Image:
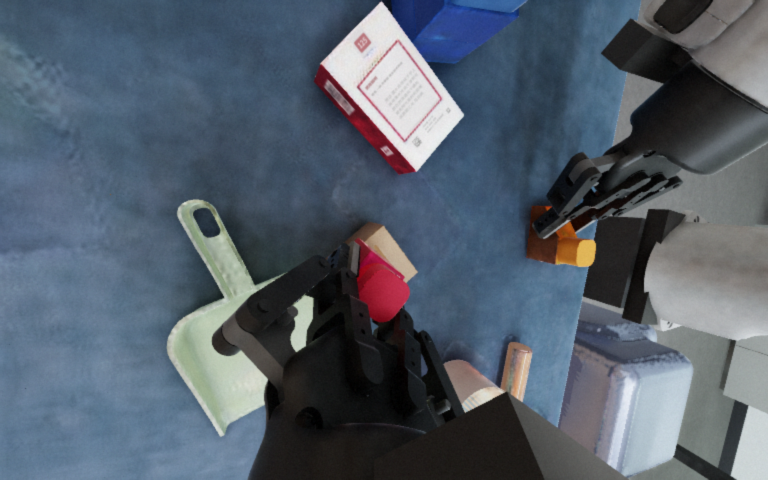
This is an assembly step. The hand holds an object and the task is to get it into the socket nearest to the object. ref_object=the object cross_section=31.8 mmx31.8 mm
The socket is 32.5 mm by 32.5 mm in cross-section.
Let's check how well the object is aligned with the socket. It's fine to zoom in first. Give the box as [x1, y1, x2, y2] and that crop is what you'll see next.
[280, 180, 420, 320]
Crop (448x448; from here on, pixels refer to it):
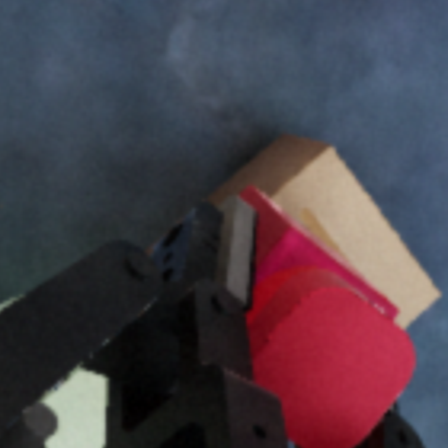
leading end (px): [257, 273]
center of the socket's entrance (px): [296, 295]
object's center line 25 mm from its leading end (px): [283, 309]
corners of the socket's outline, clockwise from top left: [208, 292], [306, 206], [378, 298], [286, 383]
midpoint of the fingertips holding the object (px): [277, 291]
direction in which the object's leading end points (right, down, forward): [-0.30, -0.23, 0.93]
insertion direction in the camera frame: [-0.37, -0.13, 0.92]
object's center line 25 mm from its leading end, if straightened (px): [291, 298]
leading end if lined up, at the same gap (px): [303, 301]
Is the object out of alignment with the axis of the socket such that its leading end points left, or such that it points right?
right
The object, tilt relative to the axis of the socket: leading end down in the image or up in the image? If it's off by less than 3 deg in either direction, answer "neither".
up
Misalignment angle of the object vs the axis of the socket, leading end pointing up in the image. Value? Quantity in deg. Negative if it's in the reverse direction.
5
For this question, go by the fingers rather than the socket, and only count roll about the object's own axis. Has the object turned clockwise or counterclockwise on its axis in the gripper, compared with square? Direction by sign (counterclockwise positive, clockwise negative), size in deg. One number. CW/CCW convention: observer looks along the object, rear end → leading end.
1
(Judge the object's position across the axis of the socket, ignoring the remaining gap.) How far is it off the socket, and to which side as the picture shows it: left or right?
12 mm to the left
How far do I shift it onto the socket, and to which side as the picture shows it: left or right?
12 mm to the right
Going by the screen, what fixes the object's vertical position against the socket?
Bring it lower
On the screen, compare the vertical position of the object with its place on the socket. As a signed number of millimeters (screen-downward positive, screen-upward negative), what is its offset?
-8 mm
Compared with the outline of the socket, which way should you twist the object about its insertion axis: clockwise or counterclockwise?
Twist it clockwise.
